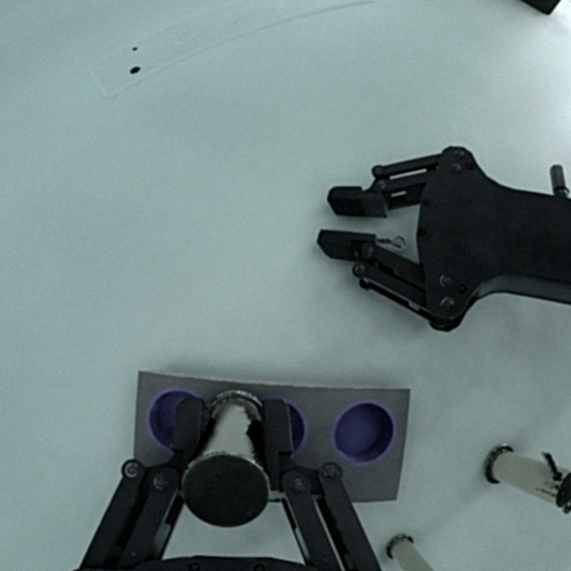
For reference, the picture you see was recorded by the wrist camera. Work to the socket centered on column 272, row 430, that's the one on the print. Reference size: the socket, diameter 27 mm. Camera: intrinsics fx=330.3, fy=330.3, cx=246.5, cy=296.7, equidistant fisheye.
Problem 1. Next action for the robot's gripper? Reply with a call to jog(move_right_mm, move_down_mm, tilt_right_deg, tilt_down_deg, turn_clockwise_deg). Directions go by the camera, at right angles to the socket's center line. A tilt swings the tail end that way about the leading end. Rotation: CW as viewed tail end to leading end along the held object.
jog(14.7, 5.5, -3, -4, 0)
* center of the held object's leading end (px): (236,420)
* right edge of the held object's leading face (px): (268,420)
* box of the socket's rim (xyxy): [240, 400, 304, 460]
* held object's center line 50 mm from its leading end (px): (228,468)
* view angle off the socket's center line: 12°
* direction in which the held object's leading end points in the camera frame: [0.01, 0.12, 0.99]
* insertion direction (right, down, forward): [0.05, 0.19, 0.98]
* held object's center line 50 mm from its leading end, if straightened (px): (220,454)
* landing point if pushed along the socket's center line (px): (237,418)
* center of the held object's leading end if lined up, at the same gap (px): (272,434)
